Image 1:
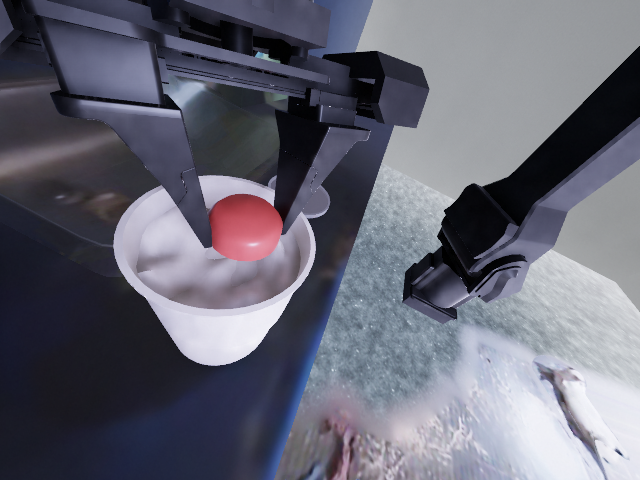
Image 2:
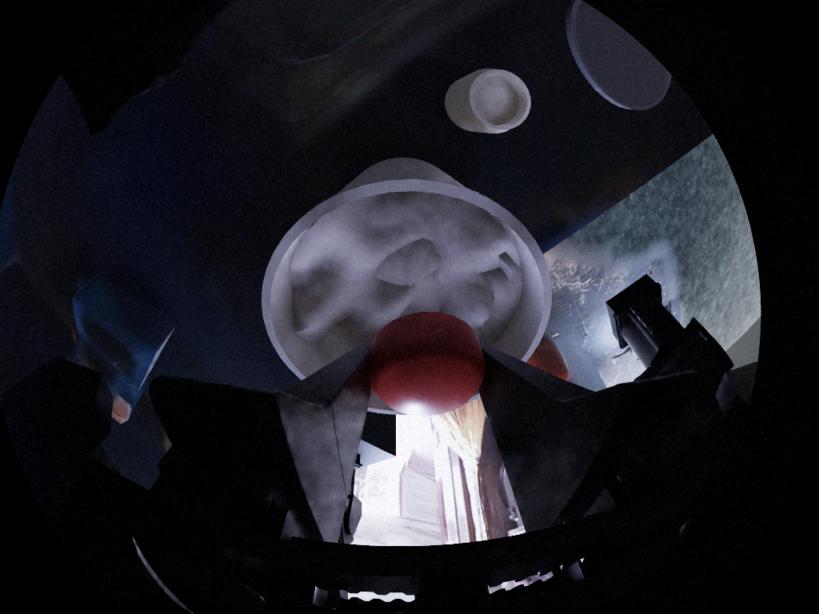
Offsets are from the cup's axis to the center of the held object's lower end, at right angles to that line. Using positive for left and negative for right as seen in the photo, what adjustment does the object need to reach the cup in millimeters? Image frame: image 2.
+5.7 mm
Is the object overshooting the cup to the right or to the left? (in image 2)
right
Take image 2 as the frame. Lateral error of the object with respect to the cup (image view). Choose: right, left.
Right
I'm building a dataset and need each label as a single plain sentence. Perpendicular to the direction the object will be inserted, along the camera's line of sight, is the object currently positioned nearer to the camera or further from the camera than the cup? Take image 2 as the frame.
It is positioned further from the camera.
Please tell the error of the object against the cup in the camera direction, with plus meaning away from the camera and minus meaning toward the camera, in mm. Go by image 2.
+8.1 mm
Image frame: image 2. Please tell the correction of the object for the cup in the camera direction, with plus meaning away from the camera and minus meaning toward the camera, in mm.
-8.1 mm
